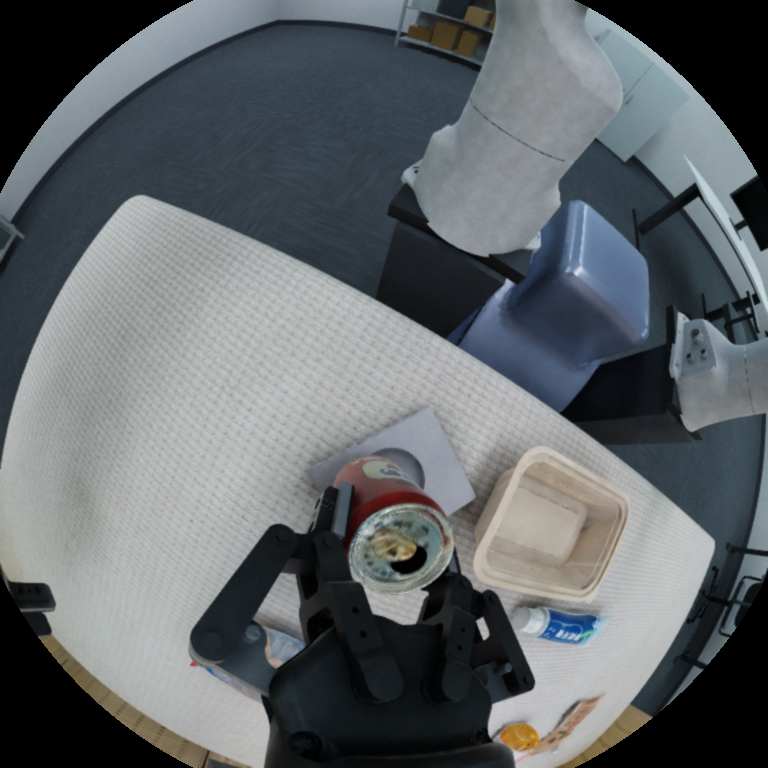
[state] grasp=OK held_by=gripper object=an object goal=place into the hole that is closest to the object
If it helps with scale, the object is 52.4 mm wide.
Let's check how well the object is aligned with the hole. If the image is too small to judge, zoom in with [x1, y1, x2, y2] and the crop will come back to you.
[250, 430, 440, 620]
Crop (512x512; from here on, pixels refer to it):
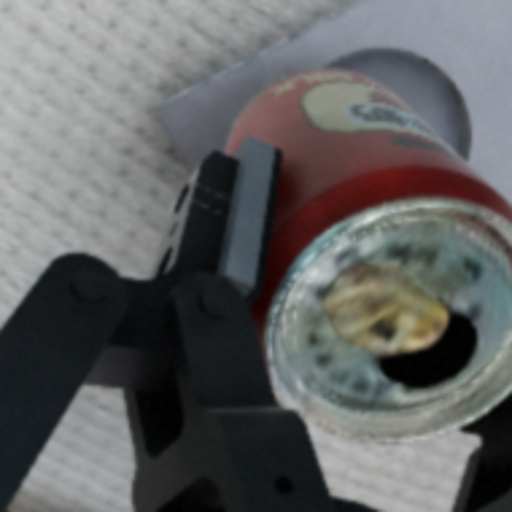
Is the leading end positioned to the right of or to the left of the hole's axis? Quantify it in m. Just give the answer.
0.0206 m left
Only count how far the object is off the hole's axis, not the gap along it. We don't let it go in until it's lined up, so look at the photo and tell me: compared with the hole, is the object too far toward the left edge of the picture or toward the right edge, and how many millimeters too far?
Toward the left edge, 20.6 mm
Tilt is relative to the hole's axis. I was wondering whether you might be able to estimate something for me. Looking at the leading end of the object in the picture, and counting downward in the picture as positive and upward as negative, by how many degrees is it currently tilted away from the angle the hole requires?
-8°
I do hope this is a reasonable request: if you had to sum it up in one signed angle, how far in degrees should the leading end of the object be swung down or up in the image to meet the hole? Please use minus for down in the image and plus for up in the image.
-8°
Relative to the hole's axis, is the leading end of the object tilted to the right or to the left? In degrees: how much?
4° left
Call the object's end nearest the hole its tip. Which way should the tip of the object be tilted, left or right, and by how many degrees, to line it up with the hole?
Right, 4 degrees
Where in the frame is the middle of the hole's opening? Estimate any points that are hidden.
(380, 139)
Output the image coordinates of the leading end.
(323, 162)
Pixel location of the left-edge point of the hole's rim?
(286, 141)
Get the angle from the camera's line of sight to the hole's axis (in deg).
14
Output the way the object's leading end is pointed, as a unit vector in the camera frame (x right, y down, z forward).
[-0.21, 0.01, 0.98]
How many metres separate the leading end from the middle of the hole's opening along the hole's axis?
Hard to tell from nearly end-on: roughly 0.0230 to 0.0490 m. A look from the side would help.
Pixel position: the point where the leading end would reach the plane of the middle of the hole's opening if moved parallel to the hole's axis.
(313, 141)
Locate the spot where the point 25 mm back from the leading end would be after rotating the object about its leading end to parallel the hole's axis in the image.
(333, 183)
